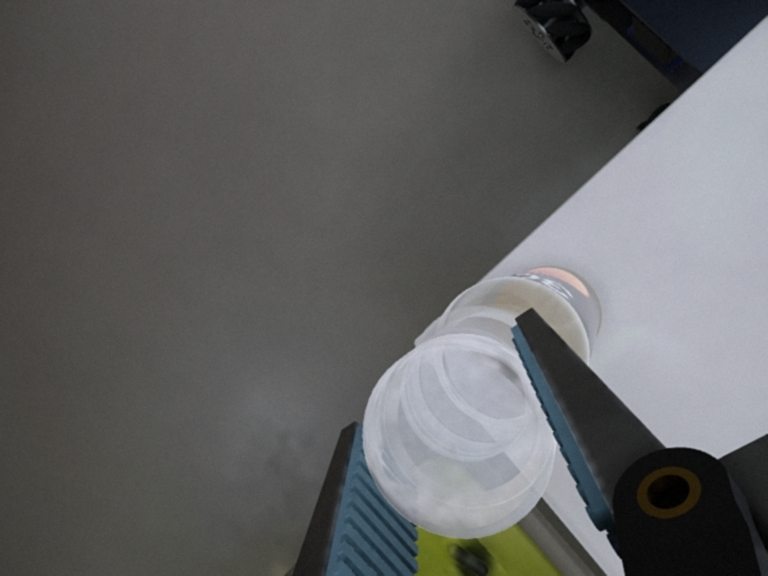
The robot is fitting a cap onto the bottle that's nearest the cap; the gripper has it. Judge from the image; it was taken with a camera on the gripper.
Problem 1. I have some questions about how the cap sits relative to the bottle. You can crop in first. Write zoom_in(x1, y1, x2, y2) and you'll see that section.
zoom_in(350, 250, 660, 560)
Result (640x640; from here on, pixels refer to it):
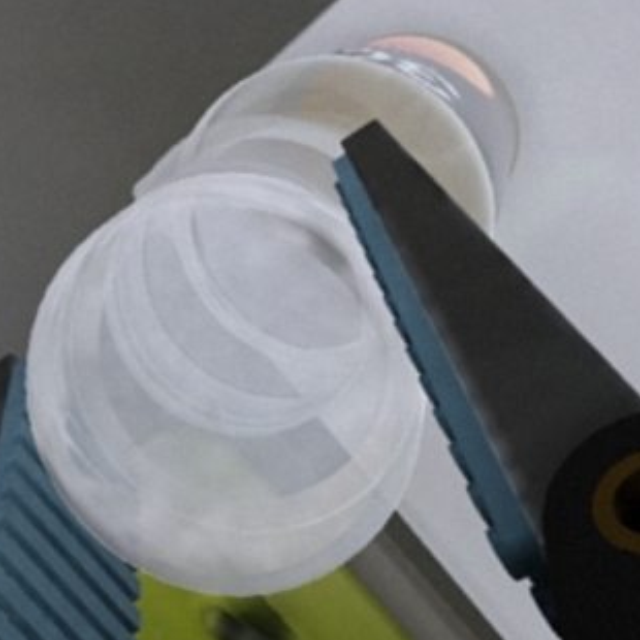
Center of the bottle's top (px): [233, 299]
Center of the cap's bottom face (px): [237, 352]
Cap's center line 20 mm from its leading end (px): [211, 395]
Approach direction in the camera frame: [0.42, -0.08, 0.90]
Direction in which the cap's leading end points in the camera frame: [0.29, 0.04, 0.96]
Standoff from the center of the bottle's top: 6 mm
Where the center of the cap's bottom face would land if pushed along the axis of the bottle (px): [251, 337]
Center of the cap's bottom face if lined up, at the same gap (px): [219, 312]

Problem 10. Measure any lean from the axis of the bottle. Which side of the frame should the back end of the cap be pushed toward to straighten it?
Left

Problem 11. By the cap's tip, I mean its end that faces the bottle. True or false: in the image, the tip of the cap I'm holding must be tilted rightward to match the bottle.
True

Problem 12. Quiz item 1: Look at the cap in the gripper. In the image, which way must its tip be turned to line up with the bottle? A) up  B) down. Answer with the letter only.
A

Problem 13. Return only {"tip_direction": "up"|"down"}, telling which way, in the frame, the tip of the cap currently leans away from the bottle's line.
{"tip_direction": "down"}

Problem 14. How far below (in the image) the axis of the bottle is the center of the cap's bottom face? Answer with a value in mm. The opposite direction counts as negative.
4

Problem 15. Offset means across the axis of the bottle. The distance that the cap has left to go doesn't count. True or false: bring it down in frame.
False
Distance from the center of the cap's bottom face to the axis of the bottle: 5 mm
